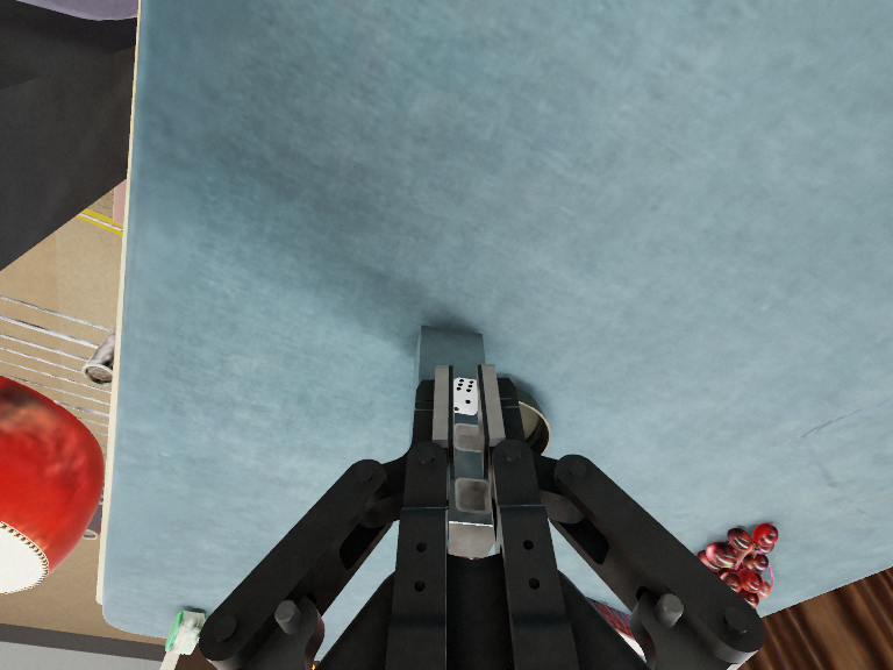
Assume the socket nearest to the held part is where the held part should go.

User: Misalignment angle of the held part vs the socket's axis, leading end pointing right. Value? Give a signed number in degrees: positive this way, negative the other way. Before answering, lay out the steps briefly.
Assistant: Leading end at (465, 406)
10 mm back along its center line: (465, 387)
If it were straight, that would be at (471, 389)
The difference has a component of 6.3 px left
At about 2.58 px/mm, that's 6.3 / 2.58 = 2.4 mm
Its tail end leans asin(2.4 / 10) = 14° that way, so its leading end points right
Final answer: 14

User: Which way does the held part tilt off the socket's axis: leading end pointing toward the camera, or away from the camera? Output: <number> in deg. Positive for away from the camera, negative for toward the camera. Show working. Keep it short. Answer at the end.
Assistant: Leading end at (465, 406)
10 mm back along its center line: (465, 387)
If it were straight, that would be at (471, 389)
The difference has a component of 0.9 px away from the camera
At about 1.82 px/mm, that's 0.9 / 1.82 = 0.5 mm
Its tail end leans asin(0.5 / 10) = 3° that way, so its leading end points toward the camera
Final answer: -3

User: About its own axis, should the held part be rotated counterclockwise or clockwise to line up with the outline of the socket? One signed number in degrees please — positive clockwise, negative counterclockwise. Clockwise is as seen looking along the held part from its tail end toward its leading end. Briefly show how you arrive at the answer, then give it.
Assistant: Across its leading end, its midline runs from (452, 404) to (478, 408)
Matched to the socket, that would run from (452, 407) to (478, 406)
So it's rolled about 16° clockwise
Final answer: -16

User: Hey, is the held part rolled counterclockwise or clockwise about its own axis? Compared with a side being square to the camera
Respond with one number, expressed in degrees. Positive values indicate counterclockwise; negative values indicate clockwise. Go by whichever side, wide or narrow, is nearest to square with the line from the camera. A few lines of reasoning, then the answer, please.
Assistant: Across its leading end, its midline runs from (452, 404) to (478, 408)
Square to the camera, that would run from (452, 406) to (478, 406)
So it's rolled about 14° clockwise
Final answer: -14

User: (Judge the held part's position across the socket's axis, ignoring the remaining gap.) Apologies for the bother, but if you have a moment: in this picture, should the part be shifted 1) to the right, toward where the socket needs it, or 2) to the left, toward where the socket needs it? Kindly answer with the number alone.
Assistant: 1

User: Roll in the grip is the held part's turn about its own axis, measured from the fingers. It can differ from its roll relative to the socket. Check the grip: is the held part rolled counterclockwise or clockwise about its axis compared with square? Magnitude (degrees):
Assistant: clockwise, 15 deg

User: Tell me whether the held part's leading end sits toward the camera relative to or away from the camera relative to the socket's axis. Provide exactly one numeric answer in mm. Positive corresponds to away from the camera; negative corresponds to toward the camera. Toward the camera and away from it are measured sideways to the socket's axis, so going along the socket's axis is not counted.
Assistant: -4.3

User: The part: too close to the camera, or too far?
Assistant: Too close

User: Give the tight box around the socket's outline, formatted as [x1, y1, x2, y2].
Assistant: [455, 424, 485, 451]

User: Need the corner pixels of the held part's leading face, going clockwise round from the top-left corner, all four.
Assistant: (456, 396), (481, 399), (475, 417), (449, 413)

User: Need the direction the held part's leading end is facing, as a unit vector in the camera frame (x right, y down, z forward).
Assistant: [0.03, 0.83, 0.55]

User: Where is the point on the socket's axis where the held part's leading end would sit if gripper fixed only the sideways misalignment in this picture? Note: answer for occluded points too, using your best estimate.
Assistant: (482, 404)

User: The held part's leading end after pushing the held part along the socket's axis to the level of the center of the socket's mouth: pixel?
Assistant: (454, 440)
